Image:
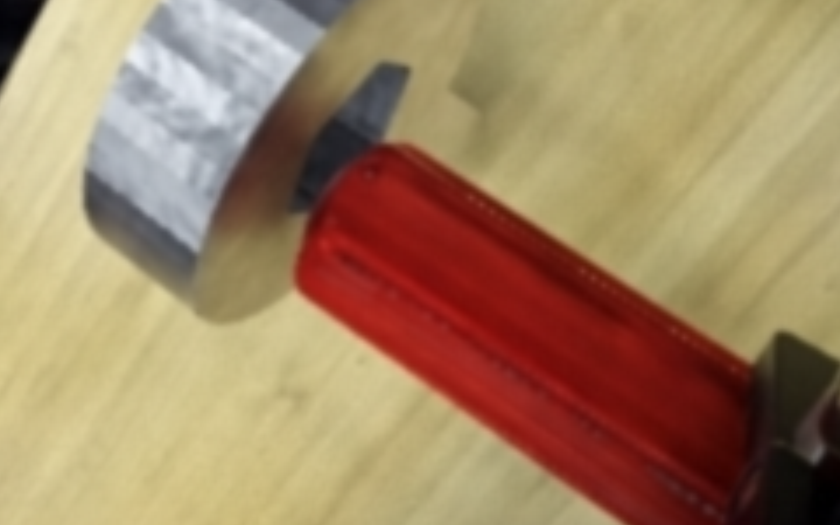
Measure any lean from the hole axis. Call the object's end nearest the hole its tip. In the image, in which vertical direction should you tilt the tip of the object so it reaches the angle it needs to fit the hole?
Up
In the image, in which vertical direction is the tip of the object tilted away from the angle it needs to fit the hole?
Down
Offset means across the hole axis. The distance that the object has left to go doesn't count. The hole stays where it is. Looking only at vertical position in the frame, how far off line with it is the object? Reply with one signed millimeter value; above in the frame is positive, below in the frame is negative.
-9 mm
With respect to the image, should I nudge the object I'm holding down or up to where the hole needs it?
up
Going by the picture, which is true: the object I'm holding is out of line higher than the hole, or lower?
lower
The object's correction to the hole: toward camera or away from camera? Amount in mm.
Away from camera, 3 mm.
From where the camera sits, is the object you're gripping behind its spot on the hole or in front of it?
In front
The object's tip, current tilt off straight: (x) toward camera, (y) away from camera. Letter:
x
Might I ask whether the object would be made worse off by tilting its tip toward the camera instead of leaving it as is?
Yes
